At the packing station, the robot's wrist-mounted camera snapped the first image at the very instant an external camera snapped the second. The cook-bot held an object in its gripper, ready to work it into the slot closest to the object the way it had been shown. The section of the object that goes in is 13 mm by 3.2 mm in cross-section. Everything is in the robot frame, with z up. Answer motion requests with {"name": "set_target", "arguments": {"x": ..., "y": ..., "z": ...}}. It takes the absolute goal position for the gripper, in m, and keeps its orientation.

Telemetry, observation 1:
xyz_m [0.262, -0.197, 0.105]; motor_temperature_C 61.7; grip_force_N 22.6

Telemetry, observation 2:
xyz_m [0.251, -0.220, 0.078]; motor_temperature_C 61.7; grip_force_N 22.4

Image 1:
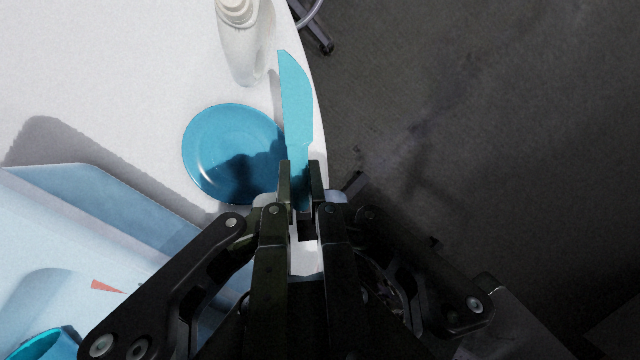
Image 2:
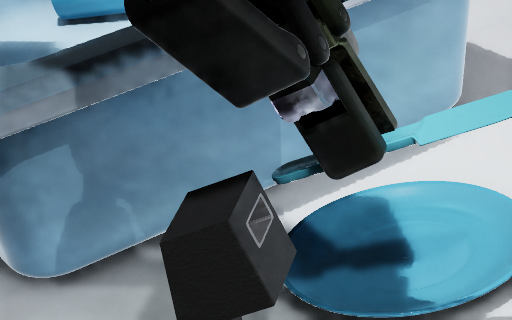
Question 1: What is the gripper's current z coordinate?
0.078 m
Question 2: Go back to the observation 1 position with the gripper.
{"name": "set_target", "arguments": {"x": 0.262, "y": -0.197, "z": 0.105}}
